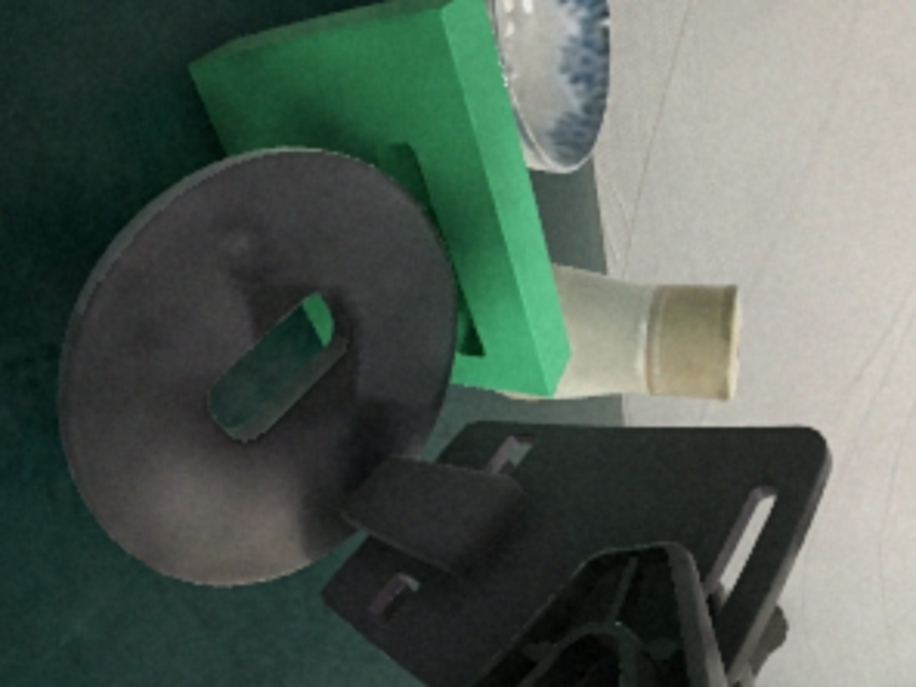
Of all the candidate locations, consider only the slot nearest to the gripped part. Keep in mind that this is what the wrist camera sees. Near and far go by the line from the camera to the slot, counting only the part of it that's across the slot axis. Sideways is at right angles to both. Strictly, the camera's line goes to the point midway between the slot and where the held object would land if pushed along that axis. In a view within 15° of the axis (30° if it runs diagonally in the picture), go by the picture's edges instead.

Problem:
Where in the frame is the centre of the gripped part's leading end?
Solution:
(437, 245)
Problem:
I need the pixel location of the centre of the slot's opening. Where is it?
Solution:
(435, 262)
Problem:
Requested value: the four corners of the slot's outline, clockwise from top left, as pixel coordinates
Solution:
(373, 144), (411, 142), (487, 358), (454, 354)
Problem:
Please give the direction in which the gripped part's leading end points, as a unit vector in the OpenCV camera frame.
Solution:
[0.57, -0.58, 0.58]
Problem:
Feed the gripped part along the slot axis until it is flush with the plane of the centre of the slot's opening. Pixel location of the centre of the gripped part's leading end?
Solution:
(444, 236)
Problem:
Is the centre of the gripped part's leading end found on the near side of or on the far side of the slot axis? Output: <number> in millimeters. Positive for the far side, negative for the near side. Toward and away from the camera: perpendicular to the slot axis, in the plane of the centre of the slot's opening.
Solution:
-8.8
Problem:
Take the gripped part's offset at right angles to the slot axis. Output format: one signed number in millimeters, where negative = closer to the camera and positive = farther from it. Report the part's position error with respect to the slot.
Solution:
-8.8
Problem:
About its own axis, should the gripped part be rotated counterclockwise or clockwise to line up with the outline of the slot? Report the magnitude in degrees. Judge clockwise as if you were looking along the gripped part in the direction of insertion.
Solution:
1 degree counterclockwise
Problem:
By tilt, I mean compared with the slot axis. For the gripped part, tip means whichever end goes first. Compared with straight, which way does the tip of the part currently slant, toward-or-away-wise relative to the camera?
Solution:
Toward the camera
